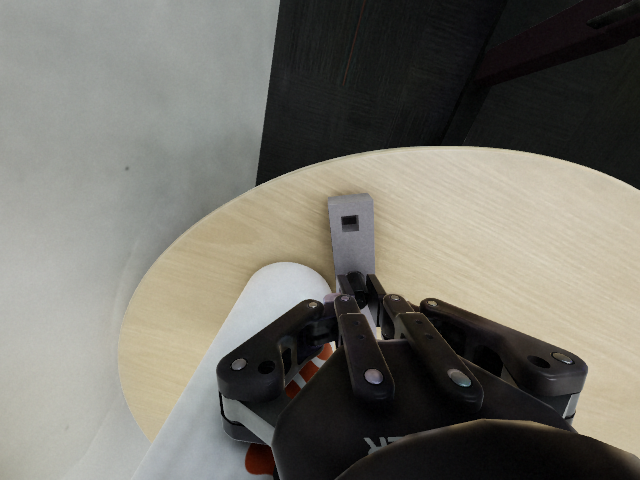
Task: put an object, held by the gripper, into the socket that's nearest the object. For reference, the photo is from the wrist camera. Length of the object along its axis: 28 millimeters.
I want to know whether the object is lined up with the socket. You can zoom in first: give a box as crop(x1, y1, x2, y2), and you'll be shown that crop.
crop(300, 230, 400, 330)
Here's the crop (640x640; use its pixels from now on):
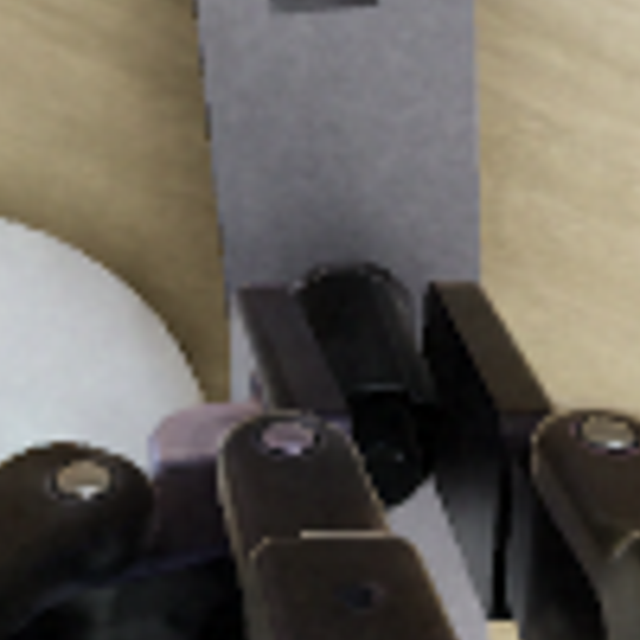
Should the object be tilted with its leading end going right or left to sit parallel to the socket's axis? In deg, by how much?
2° right
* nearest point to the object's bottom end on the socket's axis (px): (350, 342)
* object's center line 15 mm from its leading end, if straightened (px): (354, 389)
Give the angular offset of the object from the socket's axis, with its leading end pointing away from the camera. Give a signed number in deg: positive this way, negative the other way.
-7
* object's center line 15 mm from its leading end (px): (360, 400)
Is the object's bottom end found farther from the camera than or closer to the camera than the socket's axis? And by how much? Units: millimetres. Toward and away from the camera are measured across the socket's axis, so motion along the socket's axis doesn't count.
4.0 mm closer
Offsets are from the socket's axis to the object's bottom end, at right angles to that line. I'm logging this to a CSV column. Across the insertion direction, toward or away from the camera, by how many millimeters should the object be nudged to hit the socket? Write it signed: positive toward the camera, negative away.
-4.0
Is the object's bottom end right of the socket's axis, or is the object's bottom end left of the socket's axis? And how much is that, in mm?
0.5 mm left
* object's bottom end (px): (341, 317)
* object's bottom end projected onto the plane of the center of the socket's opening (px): (337, 295)
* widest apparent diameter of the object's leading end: 124 px
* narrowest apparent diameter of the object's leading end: 94 px
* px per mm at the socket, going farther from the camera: 6.4
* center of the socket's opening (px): (345, 320)
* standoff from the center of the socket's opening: 5.2 mm
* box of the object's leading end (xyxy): [280, 268, 403, 364]
